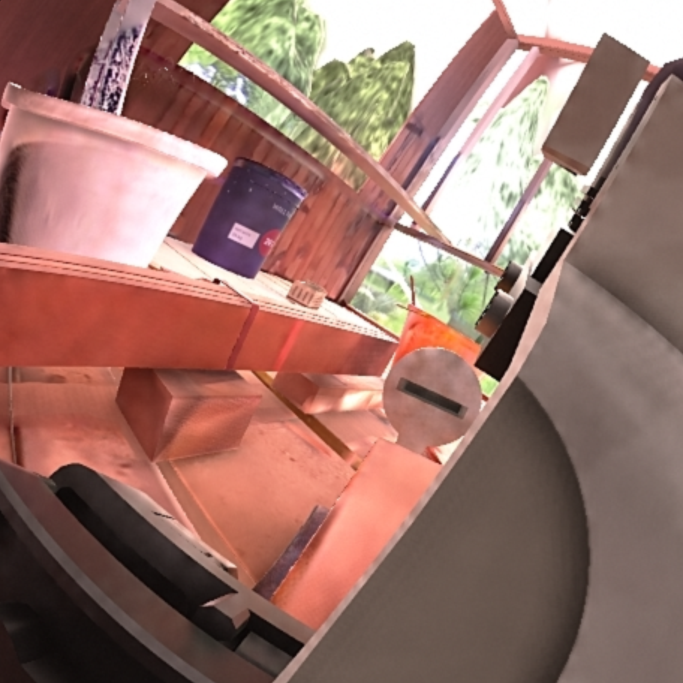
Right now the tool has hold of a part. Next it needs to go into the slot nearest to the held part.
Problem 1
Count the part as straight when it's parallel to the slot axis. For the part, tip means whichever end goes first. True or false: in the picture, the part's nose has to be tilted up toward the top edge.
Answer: False
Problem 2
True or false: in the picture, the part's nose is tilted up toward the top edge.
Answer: True
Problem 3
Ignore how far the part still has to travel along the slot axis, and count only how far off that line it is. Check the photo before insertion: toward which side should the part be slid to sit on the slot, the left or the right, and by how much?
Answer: The right, 2.8 mm
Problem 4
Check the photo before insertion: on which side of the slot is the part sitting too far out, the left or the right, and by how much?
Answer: The left, 2.8 mm
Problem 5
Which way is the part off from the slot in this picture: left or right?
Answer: left
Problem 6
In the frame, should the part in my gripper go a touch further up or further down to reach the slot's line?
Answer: up
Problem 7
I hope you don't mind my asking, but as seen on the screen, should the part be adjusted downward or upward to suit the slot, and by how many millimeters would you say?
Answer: Upward, 16.6 mm
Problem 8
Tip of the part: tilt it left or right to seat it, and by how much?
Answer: Left by 3°
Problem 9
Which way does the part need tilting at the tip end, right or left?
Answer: Left
